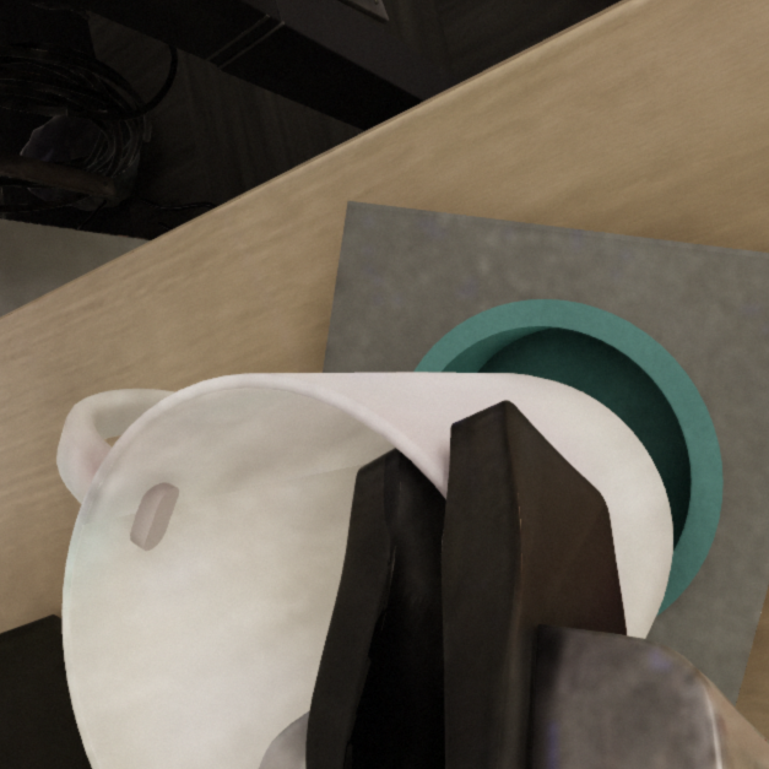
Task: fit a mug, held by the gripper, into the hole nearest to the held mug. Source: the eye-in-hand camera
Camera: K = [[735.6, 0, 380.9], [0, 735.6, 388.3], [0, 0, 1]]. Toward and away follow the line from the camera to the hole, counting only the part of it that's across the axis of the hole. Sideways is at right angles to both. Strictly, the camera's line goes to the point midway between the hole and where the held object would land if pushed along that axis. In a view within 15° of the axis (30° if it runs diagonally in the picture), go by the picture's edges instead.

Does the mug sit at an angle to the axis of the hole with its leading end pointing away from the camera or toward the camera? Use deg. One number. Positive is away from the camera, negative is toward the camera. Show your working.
If it were straight, the mug would be seen about 26° from end-on
It's seen about 26° from end-on
Its rear end leans 26 - 26 = 0°
So: 0
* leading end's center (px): (517, 524)
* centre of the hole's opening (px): (534, 474)
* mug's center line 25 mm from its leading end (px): (468, 555)
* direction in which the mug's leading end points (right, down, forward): [0.53, -0.07, 0.85]
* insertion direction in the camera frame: [0.53, -0.07, 0.85]
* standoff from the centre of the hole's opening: 14.8 mm
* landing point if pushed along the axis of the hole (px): (540, 510)
